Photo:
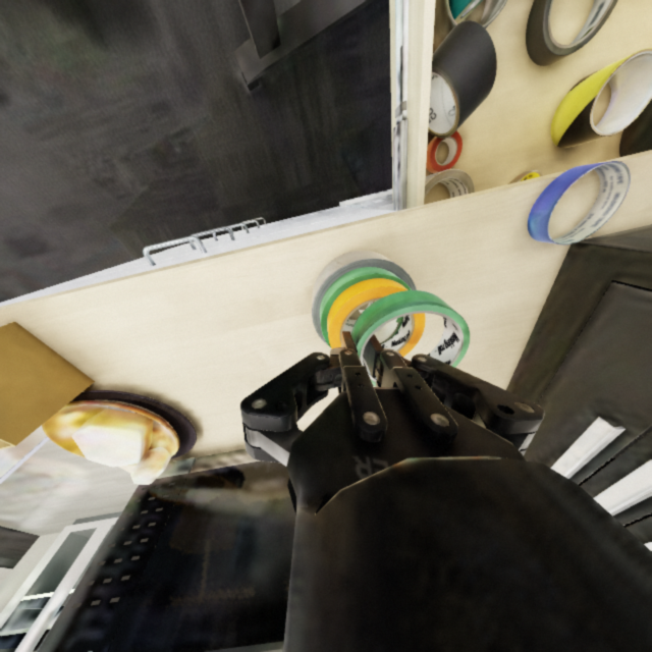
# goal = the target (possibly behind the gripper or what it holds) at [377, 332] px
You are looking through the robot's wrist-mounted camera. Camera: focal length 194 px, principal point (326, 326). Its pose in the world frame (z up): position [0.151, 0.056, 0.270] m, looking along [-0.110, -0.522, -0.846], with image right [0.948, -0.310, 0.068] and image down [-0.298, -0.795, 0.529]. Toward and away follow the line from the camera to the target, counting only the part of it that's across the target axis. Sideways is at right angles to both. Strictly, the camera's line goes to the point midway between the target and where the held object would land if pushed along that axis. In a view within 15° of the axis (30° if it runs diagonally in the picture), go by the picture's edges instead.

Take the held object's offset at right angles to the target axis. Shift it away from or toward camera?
Away

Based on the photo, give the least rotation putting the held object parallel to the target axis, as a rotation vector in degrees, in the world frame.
[0, 4, 0]

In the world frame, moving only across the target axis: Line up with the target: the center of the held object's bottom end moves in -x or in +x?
-x

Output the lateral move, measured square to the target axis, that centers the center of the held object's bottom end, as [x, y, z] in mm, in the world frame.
[-15.0, -11.0, 0.0]

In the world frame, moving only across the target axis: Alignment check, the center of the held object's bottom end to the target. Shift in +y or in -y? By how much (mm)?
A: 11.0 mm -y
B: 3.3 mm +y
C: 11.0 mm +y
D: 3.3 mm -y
A
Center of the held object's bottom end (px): (400, 336)
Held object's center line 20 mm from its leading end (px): (408, 350)
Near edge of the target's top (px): (353, 295)
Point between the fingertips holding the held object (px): (357, 342)
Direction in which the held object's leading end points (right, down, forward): [-0.01, -0.55, 0.84]
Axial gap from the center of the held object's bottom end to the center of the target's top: 29.0 mm
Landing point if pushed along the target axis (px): (389, 320)
